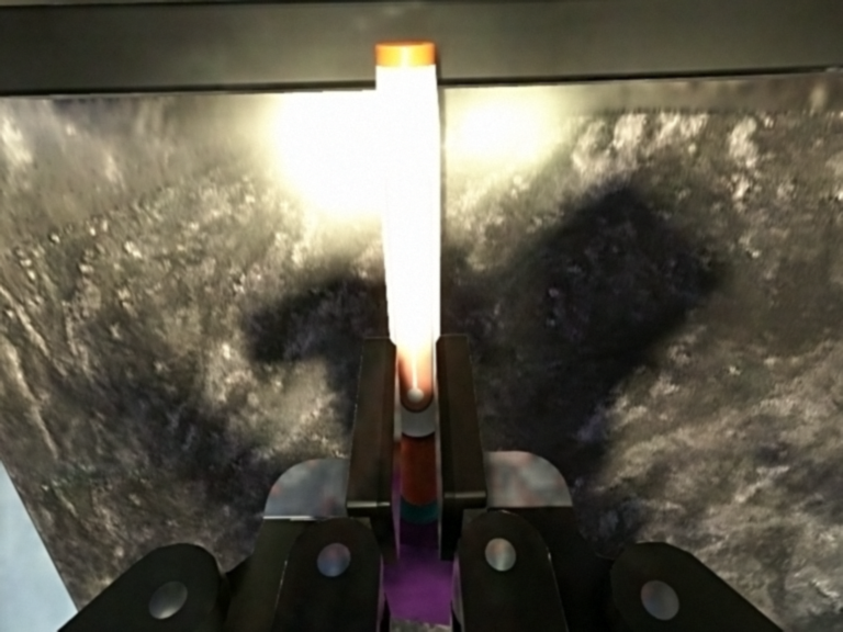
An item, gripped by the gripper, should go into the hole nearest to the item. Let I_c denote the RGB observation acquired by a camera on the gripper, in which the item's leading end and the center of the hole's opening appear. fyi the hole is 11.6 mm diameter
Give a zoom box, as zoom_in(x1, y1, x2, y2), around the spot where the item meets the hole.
zoom_in(350, 400, 520, 570)
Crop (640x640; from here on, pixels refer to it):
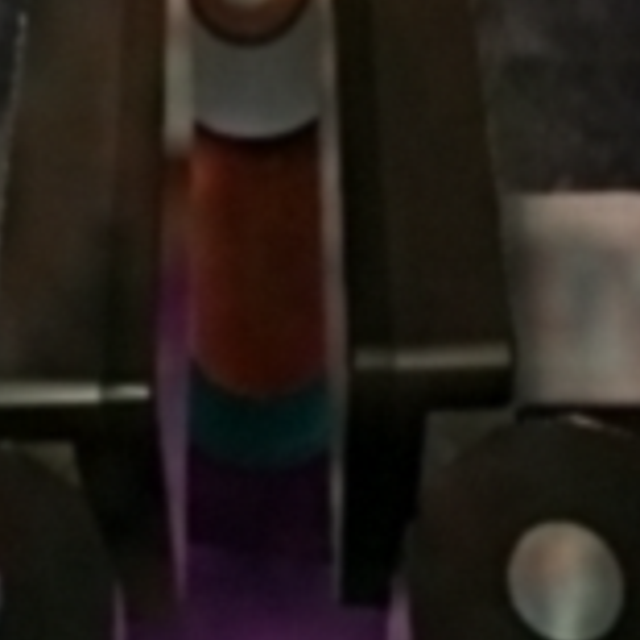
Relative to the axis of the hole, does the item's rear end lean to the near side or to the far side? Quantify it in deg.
0°
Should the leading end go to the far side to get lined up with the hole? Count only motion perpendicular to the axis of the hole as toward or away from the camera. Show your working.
Leading end at (263, 332), hole at (255, 373)
Gap along the axis ≈ 2.0 mm
Pushed straight in, it lands at (258, 350)
Its miss has a component of 23.6 px to the far side
Scale that way ≈ 13.16 px/mm
Offset = 23.6 / 13.16 = 1.8 mm
Answer: No
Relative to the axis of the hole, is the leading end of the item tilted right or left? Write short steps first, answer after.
Leading end at (263, 332)
20 mm back along its center line: (256, 120)
If it were straight, that would be at (316, 136)
The difference has a component of 62.4 px left
At about 16.52 px/mm, that's 62.4 / 16.52 = 3.8 mm
Its rear end leans asin(3.8 / 20) = 11° that way, so its leading end points right
Answer: Right
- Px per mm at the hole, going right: 15.0
